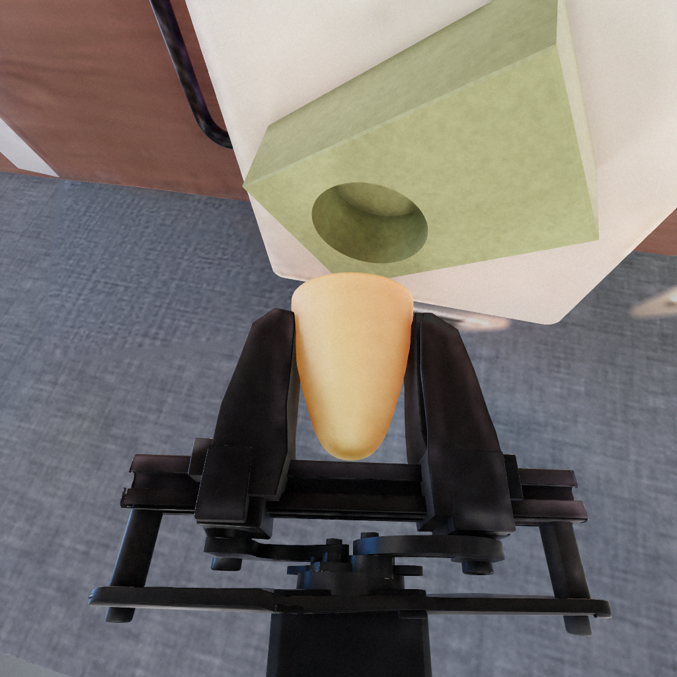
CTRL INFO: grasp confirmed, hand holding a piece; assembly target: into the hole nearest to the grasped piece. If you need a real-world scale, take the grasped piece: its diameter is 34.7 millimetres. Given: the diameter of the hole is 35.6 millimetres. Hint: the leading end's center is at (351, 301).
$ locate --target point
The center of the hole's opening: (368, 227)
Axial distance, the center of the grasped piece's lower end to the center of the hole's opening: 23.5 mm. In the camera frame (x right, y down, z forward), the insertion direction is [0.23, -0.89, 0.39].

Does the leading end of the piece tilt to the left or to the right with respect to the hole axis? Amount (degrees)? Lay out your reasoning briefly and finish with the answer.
Leading end at (351, 301)
30 mm back along its center line: (350, 403)
If it were straight, that would be at (326, 399)
The difference has a component of 24.0 px to the right
At about 3.83 px/mm, that's 24.0 / 3.83 = 6.3 mm
Its tail end leans asin(6.3 / 30) = 12° that way, so its leading end points to the left
=> Left, 12 degrees
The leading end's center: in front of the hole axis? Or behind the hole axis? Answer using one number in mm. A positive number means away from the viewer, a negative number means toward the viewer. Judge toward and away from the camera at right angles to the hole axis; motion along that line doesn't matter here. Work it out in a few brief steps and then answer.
Leading end at (351, 301), hole at (368, 227)
Gap along the axis ≈ 23.5 mm
Pushed straight in, it lands at (368, 236)
Its miss has a component of 8.6 px away from the viewer
Scale that way ≈ 2.09 px/mm
Offset = 8.6 / 2.09 = 4.1 mm
=> 4.1
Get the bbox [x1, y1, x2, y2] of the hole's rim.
[312, 182, 427, 263]
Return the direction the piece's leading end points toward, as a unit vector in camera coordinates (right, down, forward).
[0.02, -0.93, 0.36]
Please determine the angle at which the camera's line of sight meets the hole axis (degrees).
51 degrees
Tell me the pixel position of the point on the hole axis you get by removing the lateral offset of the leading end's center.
(351, 293)
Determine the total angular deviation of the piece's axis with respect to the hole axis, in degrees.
12 degrees
